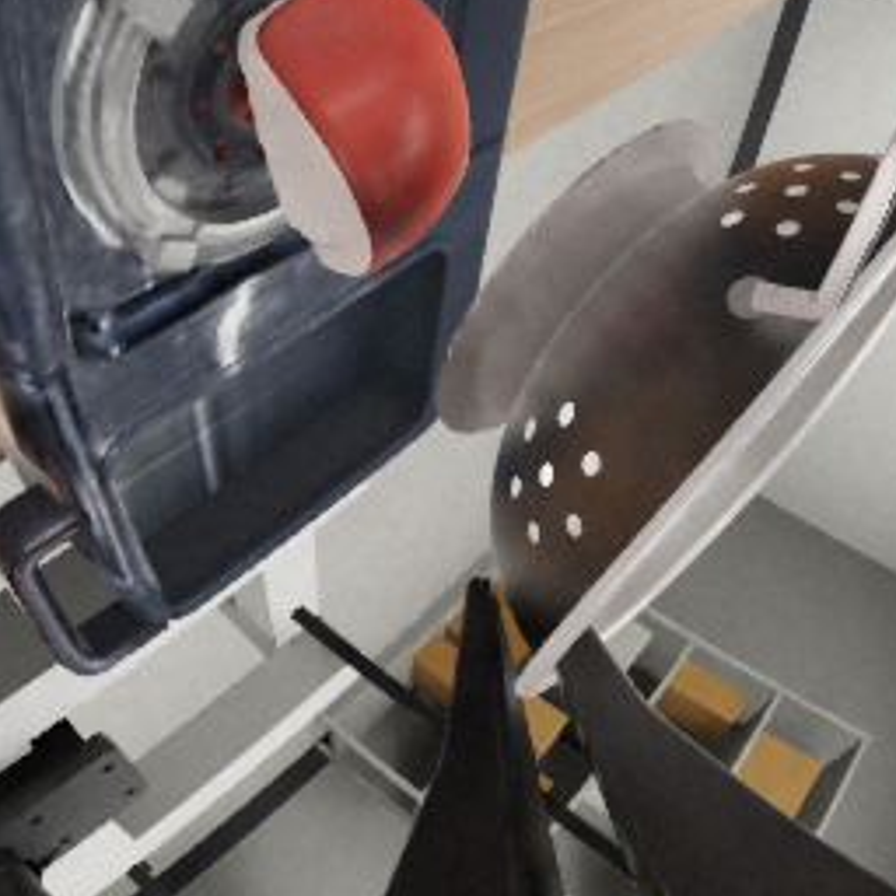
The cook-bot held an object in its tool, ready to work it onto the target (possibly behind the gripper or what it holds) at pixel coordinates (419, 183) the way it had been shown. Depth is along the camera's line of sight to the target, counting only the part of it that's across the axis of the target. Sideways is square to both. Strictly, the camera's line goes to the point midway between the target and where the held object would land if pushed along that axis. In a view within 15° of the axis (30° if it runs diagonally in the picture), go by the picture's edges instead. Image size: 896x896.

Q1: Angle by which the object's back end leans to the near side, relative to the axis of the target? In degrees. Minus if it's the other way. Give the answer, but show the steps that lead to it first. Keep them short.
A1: If it were straight, the object would be seen about 72° from end-on
It's seen about 70° from end-on
Its back end leans 72 - 70 = 2° to the near side, so its leading end points to the far side
Answer: 2
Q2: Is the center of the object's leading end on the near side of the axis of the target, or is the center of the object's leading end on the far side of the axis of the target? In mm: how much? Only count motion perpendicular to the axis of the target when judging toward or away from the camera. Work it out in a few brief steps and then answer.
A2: Leading end at (584, 284), target at (419, 183)
Gap along the axis ≈ 29.6 mm
Pushed straight on, it lands at (440, 196)
Its miss has a component of 24.9 px to the far side
Scale that way ≈ 3.09 px/mm
Offset = 24.9 / 3.09 = 8.1 mm
Answer: 8.1 mm to the far side
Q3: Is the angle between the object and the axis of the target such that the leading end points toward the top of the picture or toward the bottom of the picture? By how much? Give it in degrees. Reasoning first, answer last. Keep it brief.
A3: Leading end at (584, 284)
30 mm back along its center line: (733, 410)
If it were straight, that would be at (754, 382)
The difference has a component of 34.2 px toward the bottom of the picture
At about 6.97 px/mm, that's 34.2 / 6.97 = 4.9 mm
Its back end leans asin(4.9 / 30) = 9° that way, so its leading end points toward the top of the picture
Answer: 9° up
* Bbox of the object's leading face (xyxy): [432, 118, 711, 429]
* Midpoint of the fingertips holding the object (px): (508, 581)
